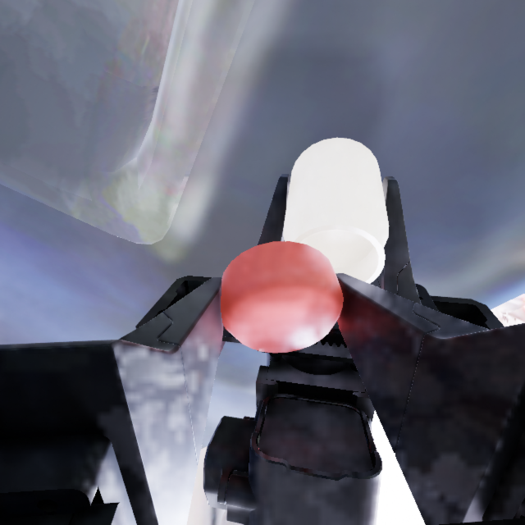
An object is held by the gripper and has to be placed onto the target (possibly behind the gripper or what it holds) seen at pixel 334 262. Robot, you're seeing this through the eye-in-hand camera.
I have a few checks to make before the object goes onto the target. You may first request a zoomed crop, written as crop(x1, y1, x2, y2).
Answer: crop(130, 170, 440, 480)
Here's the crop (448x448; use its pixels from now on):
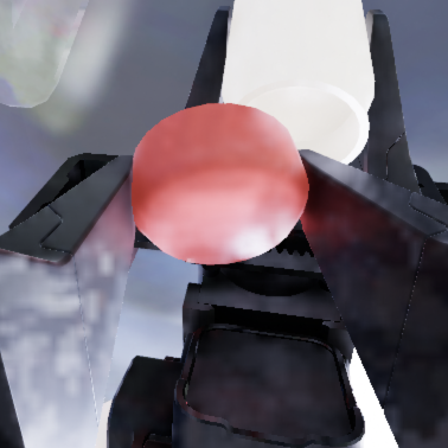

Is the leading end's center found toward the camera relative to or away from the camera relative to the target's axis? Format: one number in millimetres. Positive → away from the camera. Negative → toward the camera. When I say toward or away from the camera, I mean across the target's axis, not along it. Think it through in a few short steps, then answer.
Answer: Leading end at (214, 168), target at (295, 134)
Gap along the axis ≈ 6.9 mm
Pushed straight on, it lands at (217, 148)
Its miss has a component of 21.3 px away from the camera
Scale that way ≈ 2.72 px/mm
Offset = 21.3 / 2.72 = 7.8 mm
=> 7.8

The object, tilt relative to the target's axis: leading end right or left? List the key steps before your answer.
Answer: Leading end at (214, 168)
10 mm back along its center line: (219, 198)
If it were straight, that would be at (209, 200)
The difference has a component of 9.8 px right
At about 4.2 px/mm, that's 9.8 / 4.2 = 2.3 mm
Its rear end leans asin(2.3 / 10) = 13° that way, so its leading end points left
=> Left

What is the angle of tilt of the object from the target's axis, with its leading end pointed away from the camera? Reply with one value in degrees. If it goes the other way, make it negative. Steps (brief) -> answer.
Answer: If it were straight, the object would be seen about 50° from end-on
It's seen about 47° from end-on
Its rear end leans 50 - 47 = 3° toward the camera, so its leading end points away from the camera
=> 3

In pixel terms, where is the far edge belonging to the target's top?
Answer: (287, 178)

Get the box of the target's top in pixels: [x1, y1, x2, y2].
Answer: [227, 80, 369, 178]

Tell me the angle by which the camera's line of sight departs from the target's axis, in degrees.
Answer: 45°

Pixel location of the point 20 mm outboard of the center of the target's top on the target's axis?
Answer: (295, 200)

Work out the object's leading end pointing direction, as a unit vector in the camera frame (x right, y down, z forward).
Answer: [-0.07, -0.66, 0.75]
